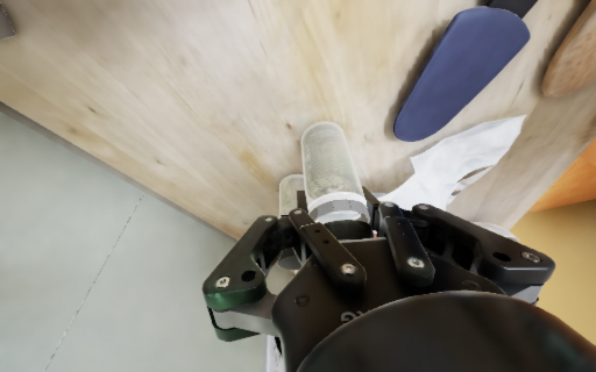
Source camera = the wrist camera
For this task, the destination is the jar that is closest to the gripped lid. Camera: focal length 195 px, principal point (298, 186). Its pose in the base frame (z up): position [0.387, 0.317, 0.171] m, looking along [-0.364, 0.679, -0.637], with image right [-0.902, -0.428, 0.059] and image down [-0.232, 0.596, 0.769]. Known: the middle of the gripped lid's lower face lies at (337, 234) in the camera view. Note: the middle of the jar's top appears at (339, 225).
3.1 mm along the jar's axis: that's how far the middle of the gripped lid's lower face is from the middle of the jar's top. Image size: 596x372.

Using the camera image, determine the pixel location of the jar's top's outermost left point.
(310, 230)

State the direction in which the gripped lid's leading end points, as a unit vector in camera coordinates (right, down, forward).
[-0.07, -0.80, 0.59]

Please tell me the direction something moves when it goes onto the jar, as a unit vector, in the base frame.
[0.00, 0.00, -1.00]

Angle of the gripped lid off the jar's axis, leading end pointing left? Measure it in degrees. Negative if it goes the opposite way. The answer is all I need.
0

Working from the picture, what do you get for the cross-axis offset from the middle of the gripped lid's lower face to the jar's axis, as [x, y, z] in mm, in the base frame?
[3.1, -7.5, 0.0]

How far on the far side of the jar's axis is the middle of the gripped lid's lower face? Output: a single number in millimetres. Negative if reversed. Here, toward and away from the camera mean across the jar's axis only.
7.8

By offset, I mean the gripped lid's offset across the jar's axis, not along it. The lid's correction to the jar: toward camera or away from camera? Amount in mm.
Toward camera, 7.8 mm.

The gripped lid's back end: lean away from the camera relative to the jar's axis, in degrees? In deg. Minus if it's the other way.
3

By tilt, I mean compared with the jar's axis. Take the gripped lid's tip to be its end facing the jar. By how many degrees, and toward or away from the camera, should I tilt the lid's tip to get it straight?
3 degrees, away from the camera.

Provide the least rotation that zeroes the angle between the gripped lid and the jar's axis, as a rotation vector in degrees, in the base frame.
[3, 2, 0]
